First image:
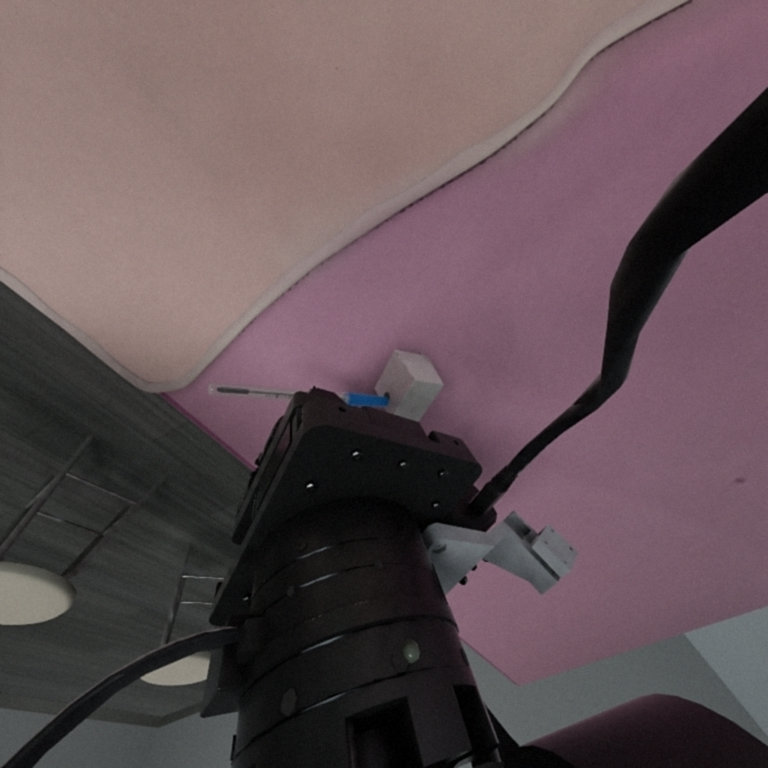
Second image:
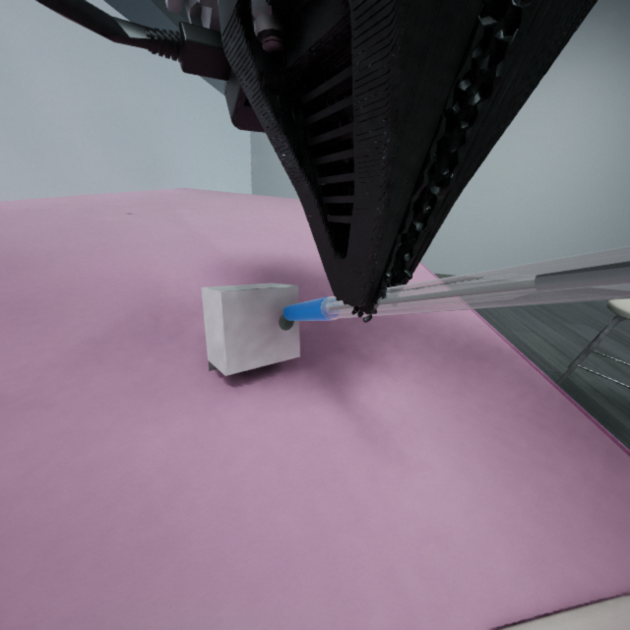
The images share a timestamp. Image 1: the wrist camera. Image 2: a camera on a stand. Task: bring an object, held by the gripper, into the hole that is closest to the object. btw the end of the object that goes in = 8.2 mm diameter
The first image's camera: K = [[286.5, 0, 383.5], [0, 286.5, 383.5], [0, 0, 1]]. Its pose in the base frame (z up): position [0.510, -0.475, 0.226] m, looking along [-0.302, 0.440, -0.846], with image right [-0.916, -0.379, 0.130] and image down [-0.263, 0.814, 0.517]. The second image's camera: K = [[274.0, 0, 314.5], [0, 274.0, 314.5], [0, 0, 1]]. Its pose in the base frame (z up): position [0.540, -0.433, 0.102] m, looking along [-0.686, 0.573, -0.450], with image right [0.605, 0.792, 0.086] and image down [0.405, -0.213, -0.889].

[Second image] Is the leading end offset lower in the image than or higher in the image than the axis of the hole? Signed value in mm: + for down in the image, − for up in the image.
-4.6
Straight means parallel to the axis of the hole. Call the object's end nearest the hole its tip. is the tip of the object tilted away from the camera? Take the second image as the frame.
yes
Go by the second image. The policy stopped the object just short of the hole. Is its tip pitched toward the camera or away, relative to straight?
Its tip is pitched away from the camera.
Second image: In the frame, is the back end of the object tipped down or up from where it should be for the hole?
up
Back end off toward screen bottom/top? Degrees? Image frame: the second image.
Toward screen top, 7°
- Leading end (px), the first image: (385, 401)
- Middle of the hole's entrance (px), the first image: (386, 397)
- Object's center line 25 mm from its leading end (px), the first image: (362, 400)
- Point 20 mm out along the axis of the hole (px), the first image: (365, 395)
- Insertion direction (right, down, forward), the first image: [0.84, 0.11, 0.53]
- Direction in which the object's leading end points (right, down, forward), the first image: [0.68, 0.10, 0.72]
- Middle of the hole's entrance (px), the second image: (286, 321)
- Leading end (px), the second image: (289, 313)
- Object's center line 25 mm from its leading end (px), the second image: (311, 310)
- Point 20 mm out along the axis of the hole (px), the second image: (309, 328)
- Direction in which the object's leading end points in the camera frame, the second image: [-0.46, 0.04, 0.89]
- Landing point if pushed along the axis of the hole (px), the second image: (287, 312)
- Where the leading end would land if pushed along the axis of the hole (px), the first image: (388, 402)
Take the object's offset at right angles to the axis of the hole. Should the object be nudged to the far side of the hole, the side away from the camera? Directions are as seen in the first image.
Yes
